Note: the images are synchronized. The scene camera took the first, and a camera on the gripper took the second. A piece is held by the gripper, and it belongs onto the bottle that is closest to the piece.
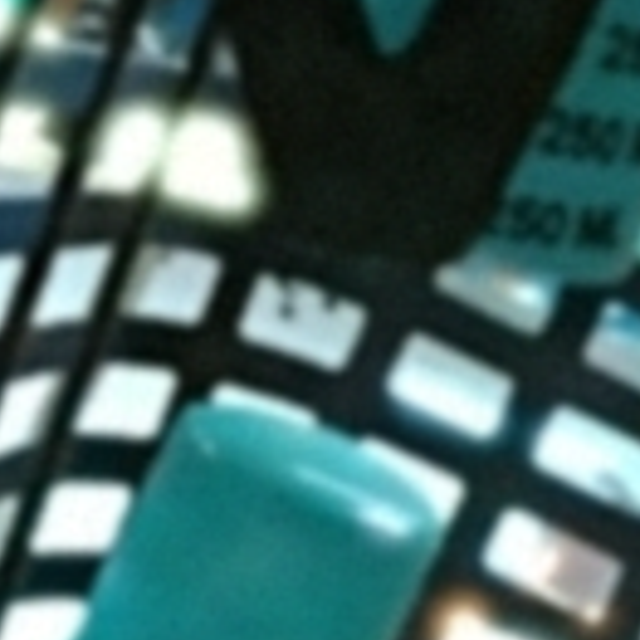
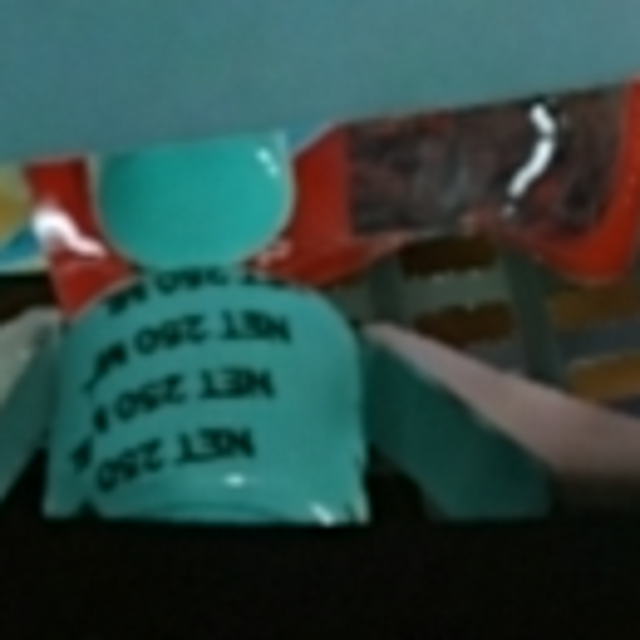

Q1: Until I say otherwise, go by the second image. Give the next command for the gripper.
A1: Swing the piece's back end 5.3° right, pivoting on its leading end. Then slide it straight on.
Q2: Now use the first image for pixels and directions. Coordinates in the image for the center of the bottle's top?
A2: (318, 461)
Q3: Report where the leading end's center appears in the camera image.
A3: (440, 205)
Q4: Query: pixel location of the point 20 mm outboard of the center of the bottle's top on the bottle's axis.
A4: (419, 249)
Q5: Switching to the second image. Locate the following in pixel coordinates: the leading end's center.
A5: (207, 361)
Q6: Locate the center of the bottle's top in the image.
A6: (194, 208)
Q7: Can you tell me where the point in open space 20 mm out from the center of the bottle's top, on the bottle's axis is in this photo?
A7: (209, 332)
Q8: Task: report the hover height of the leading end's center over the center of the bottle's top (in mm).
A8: 24.1 mm
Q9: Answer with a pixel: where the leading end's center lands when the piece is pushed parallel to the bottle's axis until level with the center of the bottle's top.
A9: (189, 209)
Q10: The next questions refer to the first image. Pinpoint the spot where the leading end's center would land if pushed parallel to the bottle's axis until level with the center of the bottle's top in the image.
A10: (317, 463)
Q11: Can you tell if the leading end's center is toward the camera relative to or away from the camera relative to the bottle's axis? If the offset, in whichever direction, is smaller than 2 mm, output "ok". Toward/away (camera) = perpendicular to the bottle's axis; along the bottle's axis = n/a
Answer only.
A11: ok
